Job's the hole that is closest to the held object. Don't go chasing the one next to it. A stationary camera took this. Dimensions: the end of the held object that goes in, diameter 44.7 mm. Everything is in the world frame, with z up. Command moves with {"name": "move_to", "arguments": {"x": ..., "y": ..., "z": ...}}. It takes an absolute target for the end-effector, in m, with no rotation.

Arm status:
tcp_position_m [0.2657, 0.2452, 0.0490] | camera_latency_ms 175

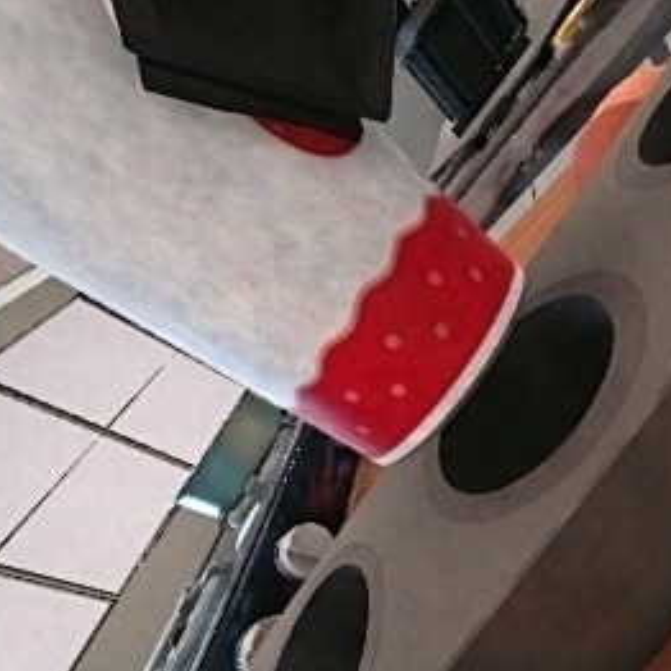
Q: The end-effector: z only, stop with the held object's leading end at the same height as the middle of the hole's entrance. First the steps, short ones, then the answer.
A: Now at [0.2657, 0.2452, 0.0490]
Move by [0.0000, 0.0000, -0.0135]
x: 0.2657 + 0.0000 = 0.2657
y: 0.2452 + 0.0000 = 0.2452
z: 0.0490 - 0.0135 = 0.0355
Answer: {"name": "move_to", "arguments": {"x": 0.2657, "y": 0.2452, "z": 0.0355}}

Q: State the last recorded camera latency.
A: 175 ms
